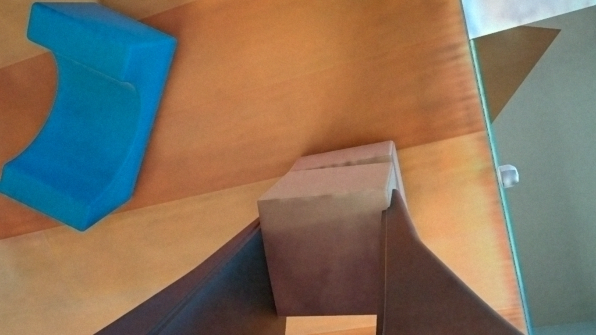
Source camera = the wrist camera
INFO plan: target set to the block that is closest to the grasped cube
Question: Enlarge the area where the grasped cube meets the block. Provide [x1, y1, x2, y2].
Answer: [220, 50, 480, 310]
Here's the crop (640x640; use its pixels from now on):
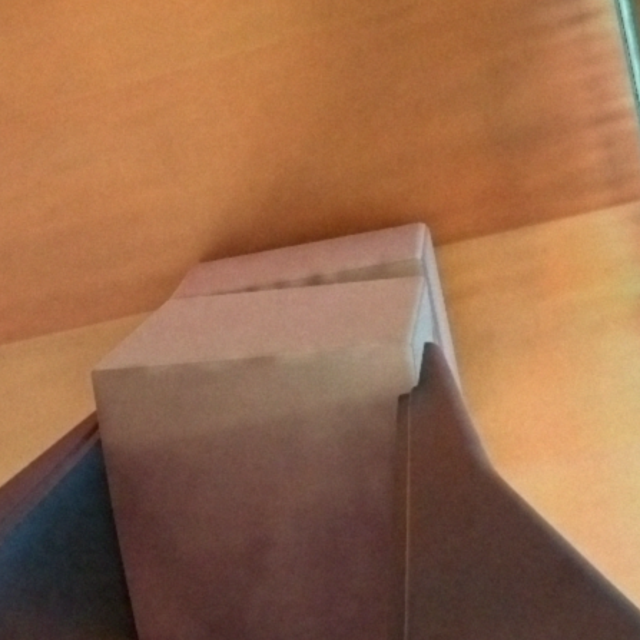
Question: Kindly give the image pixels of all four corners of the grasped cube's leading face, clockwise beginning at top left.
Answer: (165, 299), (426, 274), (453, 525), (200, 537)
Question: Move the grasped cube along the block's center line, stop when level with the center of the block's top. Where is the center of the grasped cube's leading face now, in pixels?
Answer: (312, 397)
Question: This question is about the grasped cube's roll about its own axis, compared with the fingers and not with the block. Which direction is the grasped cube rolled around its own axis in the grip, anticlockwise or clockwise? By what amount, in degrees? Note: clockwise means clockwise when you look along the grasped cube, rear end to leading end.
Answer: 5° clockwise
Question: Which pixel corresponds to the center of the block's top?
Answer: (316, 396)
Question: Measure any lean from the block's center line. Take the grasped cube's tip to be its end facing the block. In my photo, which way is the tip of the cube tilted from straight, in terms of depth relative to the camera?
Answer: Away from the camera
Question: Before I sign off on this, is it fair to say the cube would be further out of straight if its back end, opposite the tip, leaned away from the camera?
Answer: No
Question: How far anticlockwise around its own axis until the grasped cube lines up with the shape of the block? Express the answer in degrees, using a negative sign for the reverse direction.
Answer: 5
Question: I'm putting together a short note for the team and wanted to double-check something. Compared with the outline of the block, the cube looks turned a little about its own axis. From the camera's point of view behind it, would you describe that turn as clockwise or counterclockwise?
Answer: Clockwise
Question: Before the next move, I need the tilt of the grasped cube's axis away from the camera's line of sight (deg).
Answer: 19
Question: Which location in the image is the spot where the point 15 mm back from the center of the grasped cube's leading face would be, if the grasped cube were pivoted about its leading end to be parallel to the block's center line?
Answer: (291, 470)
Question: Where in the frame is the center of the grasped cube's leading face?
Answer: (308, 411)
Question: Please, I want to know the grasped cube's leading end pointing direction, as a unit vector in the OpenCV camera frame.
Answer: [0.22, -0.21, 0.95]
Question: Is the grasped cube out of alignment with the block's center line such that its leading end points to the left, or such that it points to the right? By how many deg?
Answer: 2° right
